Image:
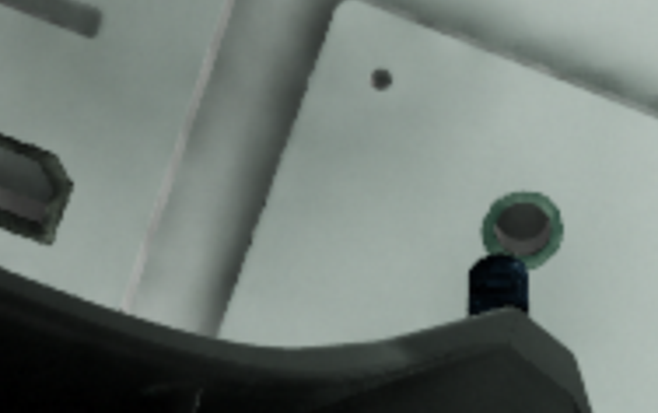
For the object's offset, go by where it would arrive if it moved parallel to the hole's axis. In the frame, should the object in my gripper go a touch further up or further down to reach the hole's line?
down
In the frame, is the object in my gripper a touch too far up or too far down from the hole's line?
up
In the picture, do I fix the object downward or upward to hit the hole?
Fix it downward in the picture.
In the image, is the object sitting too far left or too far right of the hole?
Left
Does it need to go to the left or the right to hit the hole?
right
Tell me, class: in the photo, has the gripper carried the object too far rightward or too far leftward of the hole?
It has carried it too far leftward.
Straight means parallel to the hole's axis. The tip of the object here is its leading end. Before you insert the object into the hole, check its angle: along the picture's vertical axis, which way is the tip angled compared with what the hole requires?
Up
